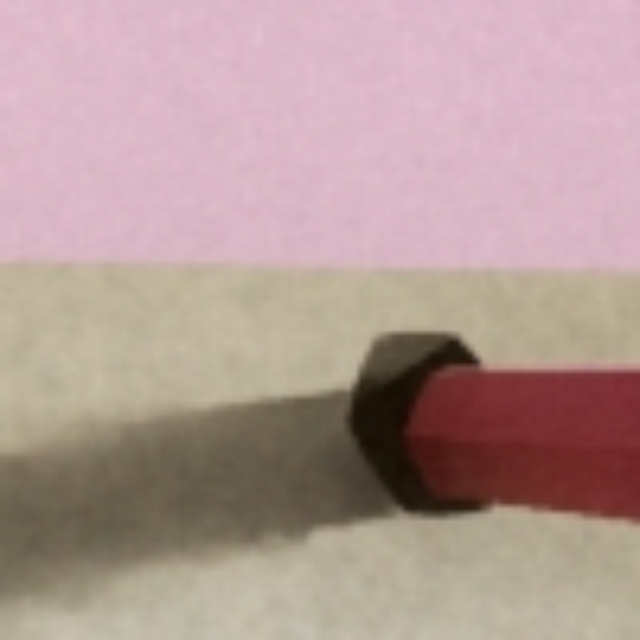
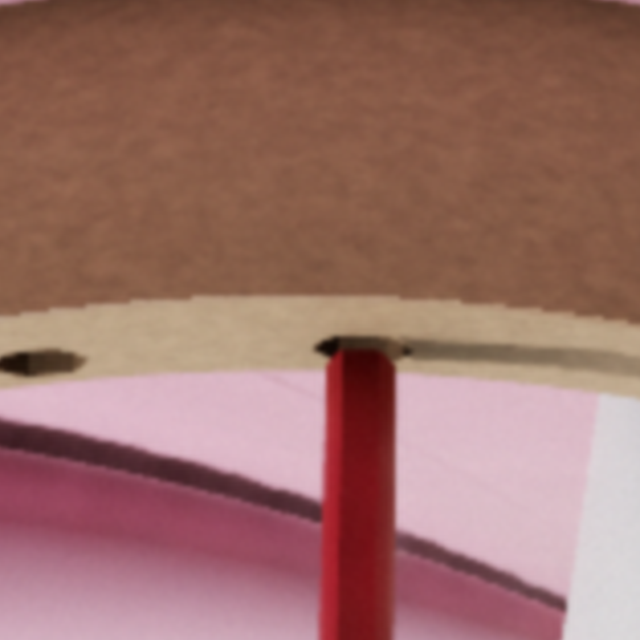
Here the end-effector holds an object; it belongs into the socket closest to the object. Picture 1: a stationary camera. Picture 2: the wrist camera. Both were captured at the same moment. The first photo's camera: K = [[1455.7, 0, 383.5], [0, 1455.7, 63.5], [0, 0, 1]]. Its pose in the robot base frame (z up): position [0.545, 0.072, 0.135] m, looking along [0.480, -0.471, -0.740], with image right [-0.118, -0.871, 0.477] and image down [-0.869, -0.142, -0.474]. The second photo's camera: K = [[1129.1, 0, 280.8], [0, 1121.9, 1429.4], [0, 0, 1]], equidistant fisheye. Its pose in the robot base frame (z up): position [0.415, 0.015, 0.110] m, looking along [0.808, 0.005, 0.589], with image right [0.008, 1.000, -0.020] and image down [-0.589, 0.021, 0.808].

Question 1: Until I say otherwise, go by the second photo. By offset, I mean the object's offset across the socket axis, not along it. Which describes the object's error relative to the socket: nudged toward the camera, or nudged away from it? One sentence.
It's nudged toward the camera.

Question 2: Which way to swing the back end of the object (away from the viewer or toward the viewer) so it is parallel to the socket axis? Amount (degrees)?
18 degrees away

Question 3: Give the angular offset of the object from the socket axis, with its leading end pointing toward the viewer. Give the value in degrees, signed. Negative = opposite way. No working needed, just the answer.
-18
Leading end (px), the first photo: (463, 432)
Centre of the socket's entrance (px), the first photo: (433, 421)
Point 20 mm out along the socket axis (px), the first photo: (619, 313)
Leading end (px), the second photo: (361, 365)
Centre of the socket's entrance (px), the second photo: (362, 349)
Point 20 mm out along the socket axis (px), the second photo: (359, 483)
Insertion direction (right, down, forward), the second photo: [0.02, -0.81, -0.59]
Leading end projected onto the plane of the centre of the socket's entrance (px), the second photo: (361, 346)
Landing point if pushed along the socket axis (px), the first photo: (439, 445)
